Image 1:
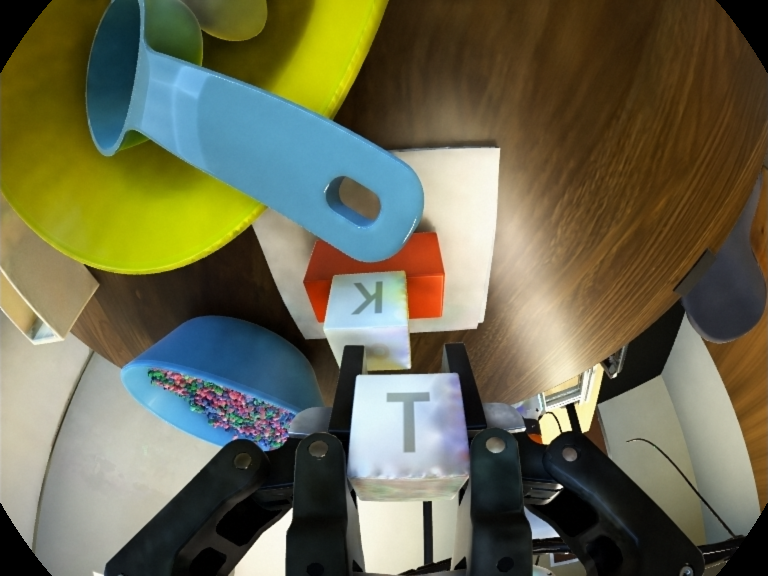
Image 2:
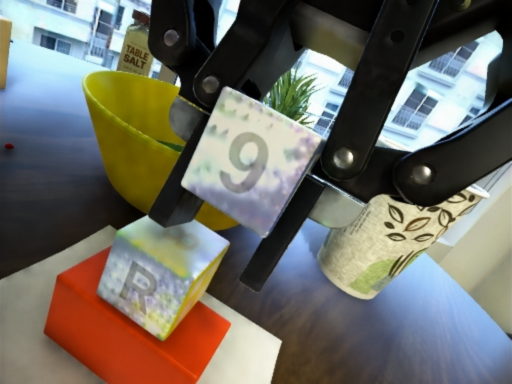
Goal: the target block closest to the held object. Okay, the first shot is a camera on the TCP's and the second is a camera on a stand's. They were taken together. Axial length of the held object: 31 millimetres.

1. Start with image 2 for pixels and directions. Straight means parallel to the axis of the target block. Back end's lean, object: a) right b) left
a

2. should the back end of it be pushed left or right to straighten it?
left

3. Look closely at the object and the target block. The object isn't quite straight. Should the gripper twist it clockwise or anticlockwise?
anticlockwise

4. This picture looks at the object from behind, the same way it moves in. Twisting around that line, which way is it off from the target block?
Clockwise.

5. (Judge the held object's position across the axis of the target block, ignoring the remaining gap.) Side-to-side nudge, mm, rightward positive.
-13 mm

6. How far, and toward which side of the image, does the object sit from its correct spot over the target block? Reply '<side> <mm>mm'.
right 13mm

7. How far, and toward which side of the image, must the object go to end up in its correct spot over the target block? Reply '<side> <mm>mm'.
left 13mm

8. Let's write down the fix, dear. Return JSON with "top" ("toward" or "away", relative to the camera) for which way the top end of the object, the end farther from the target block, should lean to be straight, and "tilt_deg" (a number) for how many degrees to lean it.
{"top": "toward", "tilt_deg": 6}
